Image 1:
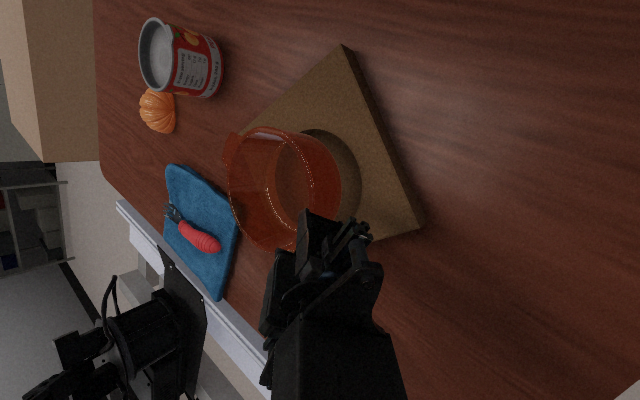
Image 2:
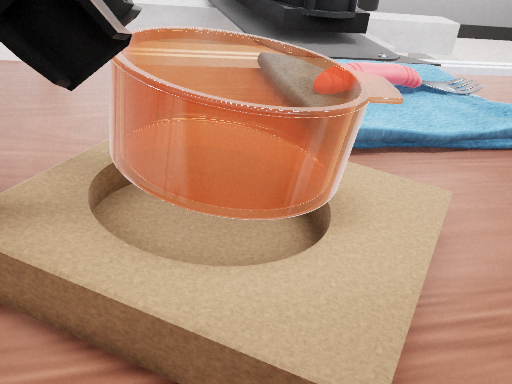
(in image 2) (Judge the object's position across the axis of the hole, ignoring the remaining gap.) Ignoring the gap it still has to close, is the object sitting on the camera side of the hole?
No

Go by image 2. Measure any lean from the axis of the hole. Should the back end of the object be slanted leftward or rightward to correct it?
It should be slanted leftward.

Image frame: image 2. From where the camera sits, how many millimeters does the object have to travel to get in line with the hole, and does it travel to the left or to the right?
3.5 mm, to the left
